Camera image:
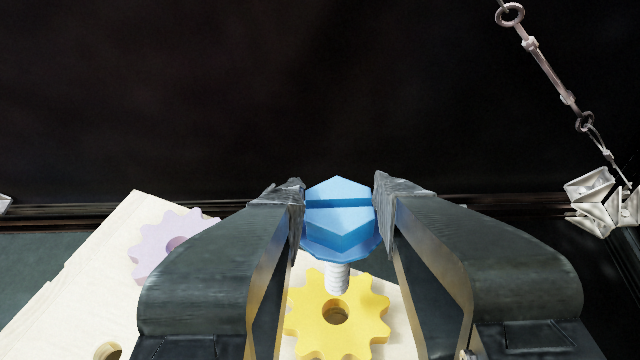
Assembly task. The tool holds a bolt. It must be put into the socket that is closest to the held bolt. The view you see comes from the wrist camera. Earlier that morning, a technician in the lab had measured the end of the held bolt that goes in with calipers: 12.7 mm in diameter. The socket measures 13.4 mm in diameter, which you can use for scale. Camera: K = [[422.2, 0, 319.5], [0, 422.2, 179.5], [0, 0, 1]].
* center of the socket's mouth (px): [335, 311]
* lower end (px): [337, 284]
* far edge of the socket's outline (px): [336, 298]
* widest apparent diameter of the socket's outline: 28 px
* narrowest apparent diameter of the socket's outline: 26 px
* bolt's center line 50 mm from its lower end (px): [338, 218]
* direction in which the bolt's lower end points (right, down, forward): [0.02, 0.67, 0.74]
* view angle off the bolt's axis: 28.4°
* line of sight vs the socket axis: 24.3°
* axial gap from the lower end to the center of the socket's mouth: 19 mm
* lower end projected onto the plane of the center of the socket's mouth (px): [336, 303]

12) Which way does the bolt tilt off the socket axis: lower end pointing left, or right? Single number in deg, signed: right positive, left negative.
0.5

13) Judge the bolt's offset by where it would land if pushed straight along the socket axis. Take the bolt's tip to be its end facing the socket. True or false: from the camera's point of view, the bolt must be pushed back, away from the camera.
False

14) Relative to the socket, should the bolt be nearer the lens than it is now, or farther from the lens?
Nearer
